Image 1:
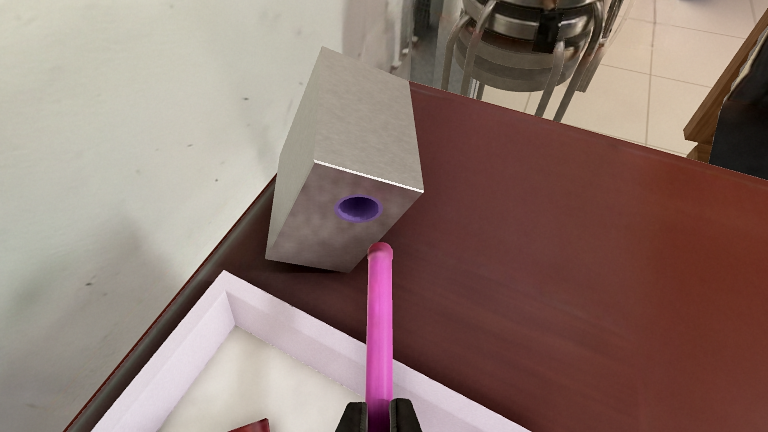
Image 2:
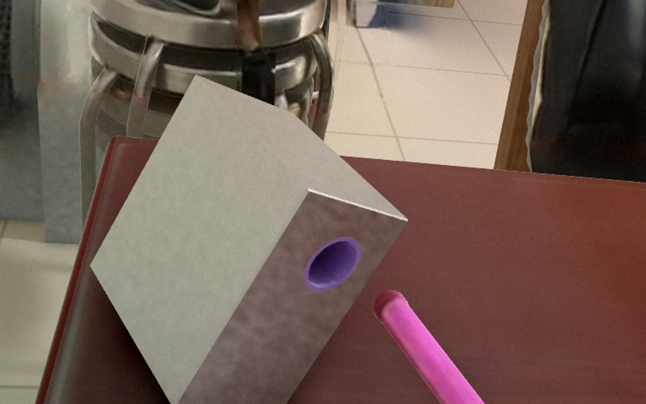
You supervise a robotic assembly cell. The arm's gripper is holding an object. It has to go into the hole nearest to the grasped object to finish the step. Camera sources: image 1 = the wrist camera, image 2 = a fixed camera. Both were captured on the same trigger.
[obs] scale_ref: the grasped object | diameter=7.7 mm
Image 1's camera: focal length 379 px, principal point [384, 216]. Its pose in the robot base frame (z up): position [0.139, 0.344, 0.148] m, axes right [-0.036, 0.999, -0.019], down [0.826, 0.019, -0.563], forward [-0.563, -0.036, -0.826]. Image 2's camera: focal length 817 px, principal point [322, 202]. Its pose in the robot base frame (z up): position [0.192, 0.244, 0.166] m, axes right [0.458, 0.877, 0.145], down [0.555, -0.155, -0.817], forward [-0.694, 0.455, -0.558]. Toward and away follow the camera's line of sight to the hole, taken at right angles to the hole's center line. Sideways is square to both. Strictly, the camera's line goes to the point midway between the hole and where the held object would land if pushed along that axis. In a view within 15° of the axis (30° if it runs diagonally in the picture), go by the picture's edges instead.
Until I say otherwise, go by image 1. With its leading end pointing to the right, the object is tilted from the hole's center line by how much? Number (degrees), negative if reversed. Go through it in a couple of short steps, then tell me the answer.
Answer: Leading end at [380, 246]
30 mm back along its center line: [379, 345]
If it were straight, that would be at [385, 342]
The difference has a component of 5.7 px to the left
At about 3.66 px/mm, that's 5.7 / 3.66 = 1.6 mm
Its tail end leans asin(1.6 / 30) = 3° that way, so its leading end points to the right
=> 3
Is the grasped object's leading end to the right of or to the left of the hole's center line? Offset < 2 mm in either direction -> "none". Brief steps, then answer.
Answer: Leading end at [380, 246], hole at [358, 209]
Gap along the axis ≈ 12.8 mm
Pushed straight in, it lands at [378, 212]
Its miss has a component of 19.8 px to the right
Scale that way ≈ 3.03 px/mm
Offset = 19.8 / 3.03 = 6.5 mm
=> Right
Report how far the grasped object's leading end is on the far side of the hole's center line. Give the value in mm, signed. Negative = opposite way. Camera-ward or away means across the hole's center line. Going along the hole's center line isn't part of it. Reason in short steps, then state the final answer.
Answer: Image 1: leading end at [380, 246], hole at [358, 209]
Image 2: leading end at [384, 299], hole at [332, 264]
Let g be the gap along the axis, d the offset away from image 1's camera, and s the offset to the right in image 1
s ≈ 6.5 mm
In image 1 it looks 11.7 mm out along the axis: 0.81 g + 0.58 d - 0.02 s = 11.7
In image 2 it looks 3.3 mm across the axis (right is positive): -0.66 d + 0.75 s = 3.3
Solving: g = 12.9 mm, d = 2.4 mm
=> 2.4
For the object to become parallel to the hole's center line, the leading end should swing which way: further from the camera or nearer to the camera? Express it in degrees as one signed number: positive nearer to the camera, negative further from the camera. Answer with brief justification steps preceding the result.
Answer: Leading end at [380, 246]
30 mm back along its center line: [379, 345]
If it were straight, that would be at [385, 342]
The difference has a component of 2.7 px further from the camera
At about 1.05 px/mm, that's 2.7 / 1.05 = 2.6 mm
Its tail end leans asin(2.6 / 30) = 5° that way, so its leading end points nearer to the camera
=> -5
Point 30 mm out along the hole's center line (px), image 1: [359, 295]
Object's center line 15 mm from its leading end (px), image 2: [419, 346]
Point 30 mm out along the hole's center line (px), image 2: [409, 348]
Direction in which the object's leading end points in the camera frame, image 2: [-0.47, -0.62, 0.63]
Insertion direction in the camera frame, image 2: [-0.53, -0.54, 0.65]
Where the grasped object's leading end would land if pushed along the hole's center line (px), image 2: [353, 266]
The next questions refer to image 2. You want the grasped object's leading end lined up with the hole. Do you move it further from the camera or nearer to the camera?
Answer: Nearer
